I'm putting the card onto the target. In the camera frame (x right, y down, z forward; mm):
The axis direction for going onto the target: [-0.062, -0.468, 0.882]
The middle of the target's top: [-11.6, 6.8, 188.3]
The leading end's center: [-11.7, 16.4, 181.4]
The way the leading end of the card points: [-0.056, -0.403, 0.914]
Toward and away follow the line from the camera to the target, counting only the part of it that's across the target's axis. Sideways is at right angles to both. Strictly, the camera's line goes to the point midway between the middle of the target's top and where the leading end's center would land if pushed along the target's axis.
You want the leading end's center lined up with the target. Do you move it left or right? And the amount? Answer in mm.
Right, 1 mm

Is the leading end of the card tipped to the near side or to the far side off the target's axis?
Far side

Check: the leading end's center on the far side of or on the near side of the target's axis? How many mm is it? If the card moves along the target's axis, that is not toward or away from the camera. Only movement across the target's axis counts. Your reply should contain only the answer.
Far side, 5 mm

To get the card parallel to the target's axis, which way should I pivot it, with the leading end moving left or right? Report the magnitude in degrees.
Left, 0.5°
